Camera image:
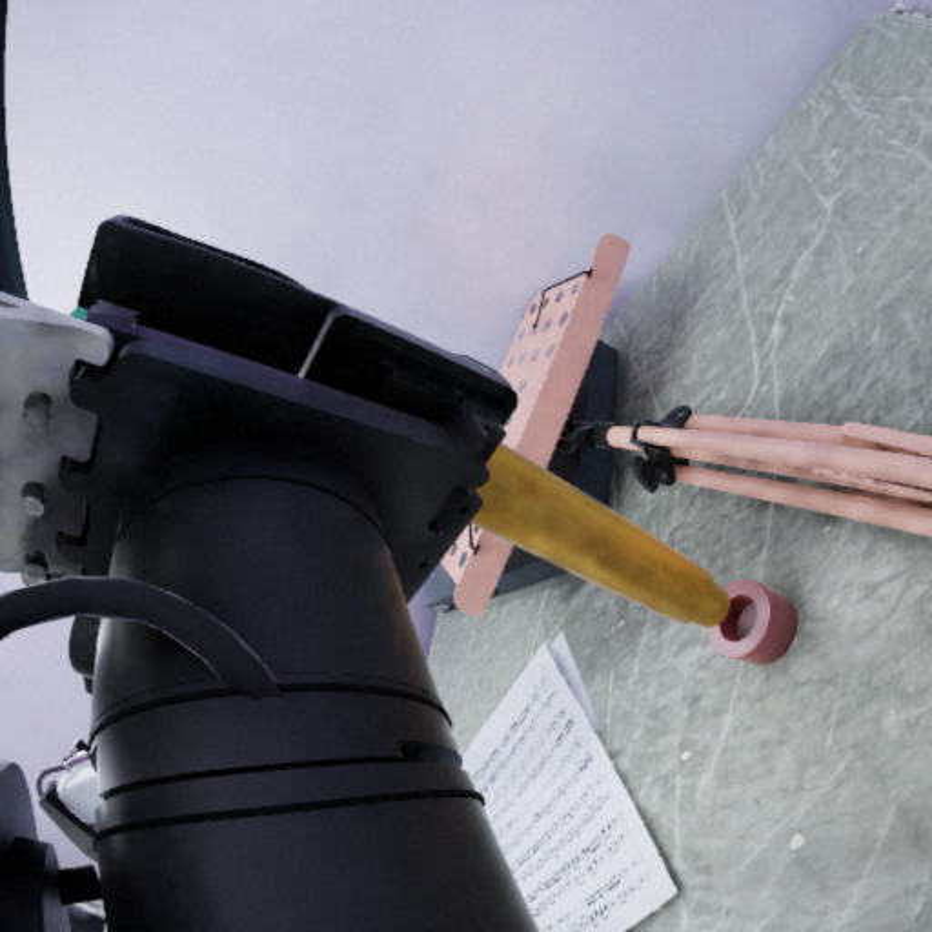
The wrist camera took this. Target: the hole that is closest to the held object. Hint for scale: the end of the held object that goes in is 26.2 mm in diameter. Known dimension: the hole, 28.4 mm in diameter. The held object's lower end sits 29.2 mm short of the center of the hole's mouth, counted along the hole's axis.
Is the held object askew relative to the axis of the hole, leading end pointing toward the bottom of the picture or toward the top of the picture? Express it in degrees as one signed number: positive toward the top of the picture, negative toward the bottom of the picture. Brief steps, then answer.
Leading end at (713, 608)
50 mm back along its center line: (654, 575)
If it were straight, that would be at (650, 585)
The difference has a component of 10.5 px toward the top of the picture
At about 2.08 px/mm, that's 10.5 / 2.08 = 5.0 mm
Its tail end leans asin(5.0 / 50) = 6° that way, so its leading end points toward the bottom of the picture
Final answer: -6
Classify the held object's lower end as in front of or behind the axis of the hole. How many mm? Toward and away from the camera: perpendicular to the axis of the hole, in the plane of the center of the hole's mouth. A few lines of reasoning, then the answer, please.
Leading end at (713, 608), hole at (737, 618)
Gap along the axis ≈ 29.2 mm
Pushed straight in, it lands at (743, 618)
Its miss has a component of 5.9 px toward the viewer
Scale that way ≈ 1.26 px/mm
Offset = 5.9 / 1.26 = 4.7 mm
Final answer: 4.7 mm in front
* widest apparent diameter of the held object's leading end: 43 px
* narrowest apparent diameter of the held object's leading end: 30 px
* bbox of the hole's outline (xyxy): [719, 594, 756, 641]
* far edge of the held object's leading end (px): (699, 603)
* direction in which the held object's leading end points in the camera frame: [0.85, 0.47, 0.23]
